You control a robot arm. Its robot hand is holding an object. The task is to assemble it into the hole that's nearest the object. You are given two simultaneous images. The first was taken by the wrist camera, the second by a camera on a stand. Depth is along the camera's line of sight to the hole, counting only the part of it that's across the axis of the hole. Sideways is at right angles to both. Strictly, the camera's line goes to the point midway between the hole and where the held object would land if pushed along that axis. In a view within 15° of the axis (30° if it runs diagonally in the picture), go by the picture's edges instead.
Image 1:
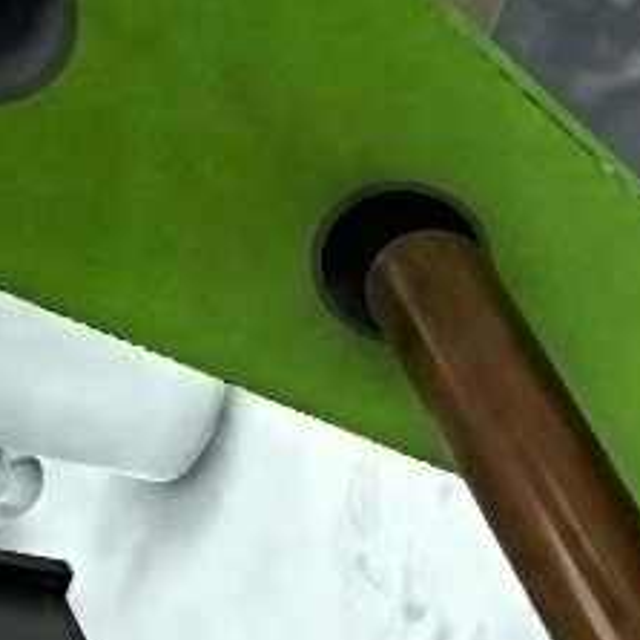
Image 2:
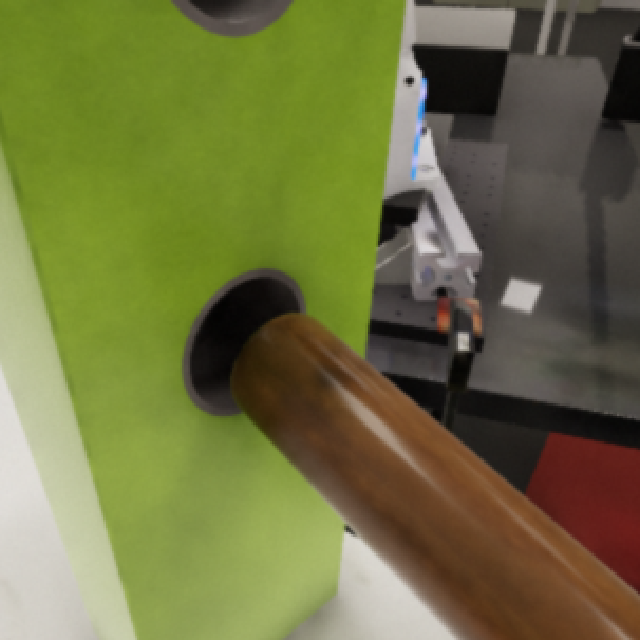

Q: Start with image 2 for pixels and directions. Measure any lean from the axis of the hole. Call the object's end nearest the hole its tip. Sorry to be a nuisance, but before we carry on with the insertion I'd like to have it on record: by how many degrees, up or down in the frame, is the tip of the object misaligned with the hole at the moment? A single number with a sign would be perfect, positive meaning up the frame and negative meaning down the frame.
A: +7.7°
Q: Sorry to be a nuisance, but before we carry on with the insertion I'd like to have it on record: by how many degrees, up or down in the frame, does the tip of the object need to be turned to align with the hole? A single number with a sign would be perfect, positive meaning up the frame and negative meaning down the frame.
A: -7.7°
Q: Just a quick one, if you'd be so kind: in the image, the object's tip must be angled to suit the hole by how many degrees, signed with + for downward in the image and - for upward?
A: +7.7°
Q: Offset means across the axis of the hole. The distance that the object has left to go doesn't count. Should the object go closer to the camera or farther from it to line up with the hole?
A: Closer
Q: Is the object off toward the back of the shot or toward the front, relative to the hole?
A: Toward the back
